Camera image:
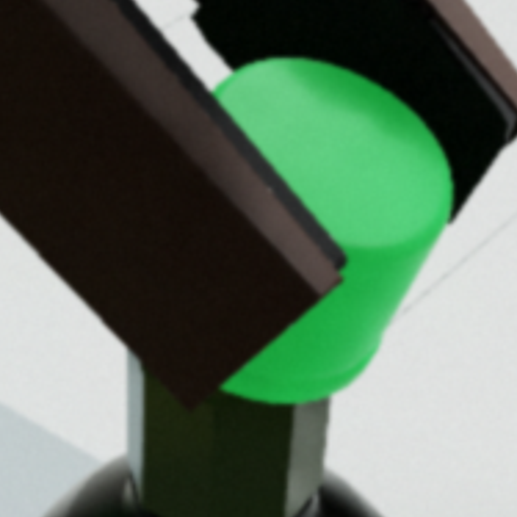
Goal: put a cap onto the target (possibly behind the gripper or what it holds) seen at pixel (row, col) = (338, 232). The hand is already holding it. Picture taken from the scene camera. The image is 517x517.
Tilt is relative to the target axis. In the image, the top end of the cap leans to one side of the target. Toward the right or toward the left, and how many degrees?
Toward the right, 16°

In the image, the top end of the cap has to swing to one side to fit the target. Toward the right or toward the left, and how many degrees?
Toward the left, 16°

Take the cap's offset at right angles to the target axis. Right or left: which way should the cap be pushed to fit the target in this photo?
It should be pushed to the left.

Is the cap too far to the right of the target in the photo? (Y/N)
Y

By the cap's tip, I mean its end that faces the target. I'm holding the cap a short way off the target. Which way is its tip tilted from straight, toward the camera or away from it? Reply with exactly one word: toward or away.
away
